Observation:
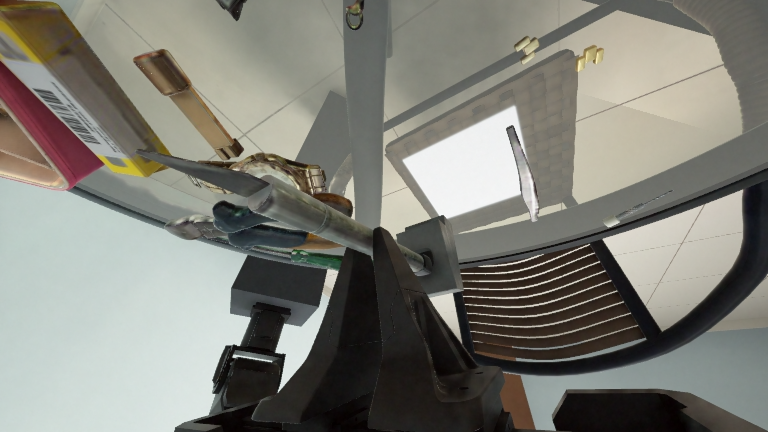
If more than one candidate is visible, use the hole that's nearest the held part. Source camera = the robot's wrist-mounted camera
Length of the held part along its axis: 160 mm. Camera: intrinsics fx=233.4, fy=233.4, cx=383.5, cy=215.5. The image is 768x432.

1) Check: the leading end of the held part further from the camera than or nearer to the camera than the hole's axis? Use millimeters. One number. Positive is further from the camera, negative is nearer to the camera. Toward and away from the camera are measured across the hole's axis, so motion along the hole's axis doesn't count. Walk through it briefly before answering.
Leading end at x=423, y=266, hole at x=422, y=259
Gap along the axis ≈ 2.4 mm
Pushed straight in, it lands at x=424, y=266
Its miss has a component of 5.0 px nearer to the camera
Scale that way ≈ 1.21 px/mm
Offset = 5.0 / 1.21 = 4.1 mm
Answer: -4.1
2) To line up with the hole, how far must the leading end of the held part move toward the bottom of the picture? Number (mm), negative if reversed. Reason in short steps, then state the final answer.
Leading end at x=423, y=266, hole at x=422, y=259
Gap along the axis ≈ 2.4 mm
Pushed straight in, it lands at x=424, y=266
Its miss has a component of 6.3 px toward the bottom of the picture
Scale that way ≈ 1.3 px/mm
Offset = 6.3 / 1.3 = 4.8 mm
Answer: -4.8
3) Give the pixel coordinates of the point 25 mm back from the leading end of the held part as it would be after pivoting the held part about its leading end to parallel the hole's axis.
x=409, y=260
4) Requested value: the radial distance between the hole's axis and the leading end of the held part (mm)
6.4
